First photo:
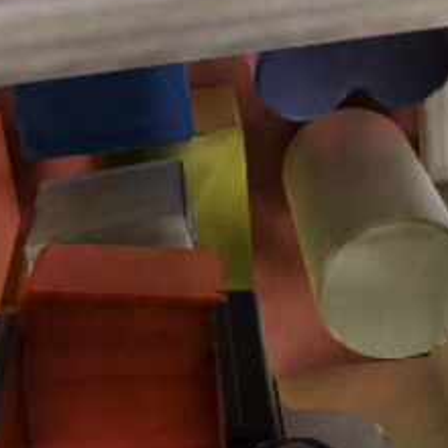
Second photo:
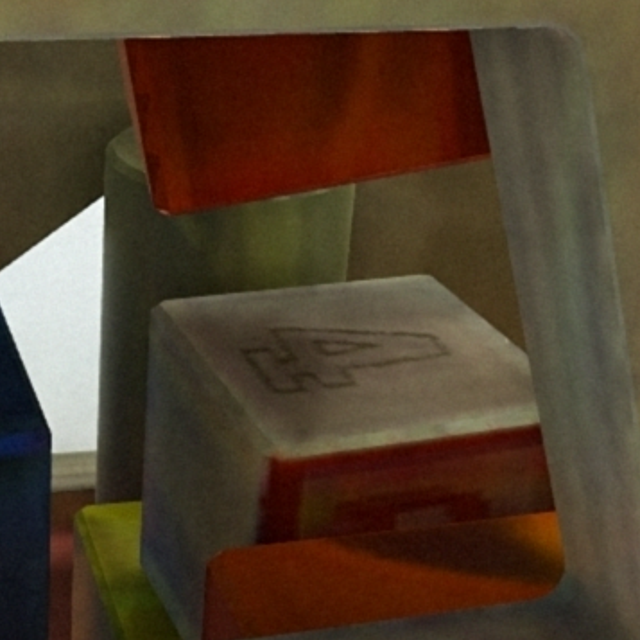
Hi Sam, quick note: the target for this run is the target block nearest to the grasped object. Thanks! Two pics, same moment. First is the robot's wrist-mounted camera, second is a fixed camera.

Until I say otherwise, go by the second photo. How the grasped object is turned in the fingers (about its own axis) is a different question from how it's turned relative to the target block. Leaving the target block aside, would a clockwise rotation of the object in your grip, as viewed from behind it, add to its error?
Yes
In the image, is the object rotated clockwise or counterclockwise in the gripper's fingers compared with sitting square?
clockwise
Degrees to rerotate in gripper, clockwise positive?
-6.5°
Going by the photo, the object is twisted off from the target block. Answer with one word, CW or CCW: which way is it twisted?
CW
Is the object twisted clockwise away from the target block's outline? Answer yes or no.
Yes
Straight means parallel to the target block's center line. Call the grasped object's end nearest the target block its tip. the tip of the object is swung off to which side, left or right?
right
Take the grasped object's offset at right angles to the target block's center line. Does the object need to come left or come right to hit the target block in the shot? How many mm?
Right, 0.7 mm
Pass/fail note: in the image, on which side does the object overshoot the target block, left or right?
Left
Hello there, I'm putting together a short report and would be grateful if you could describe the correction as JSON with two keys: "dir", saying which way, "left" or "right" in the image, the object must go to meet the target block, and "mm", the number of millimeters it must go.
{"dir": "right", "mm": 0.7}
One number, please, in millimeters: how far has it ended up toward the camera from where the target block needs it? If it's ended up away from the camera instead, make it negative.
-2.8 mm
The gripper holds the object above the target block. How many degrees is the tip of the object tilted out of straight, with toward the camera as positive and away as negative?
-3.6°
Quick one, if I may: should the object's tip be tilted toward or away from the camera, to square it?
Toward
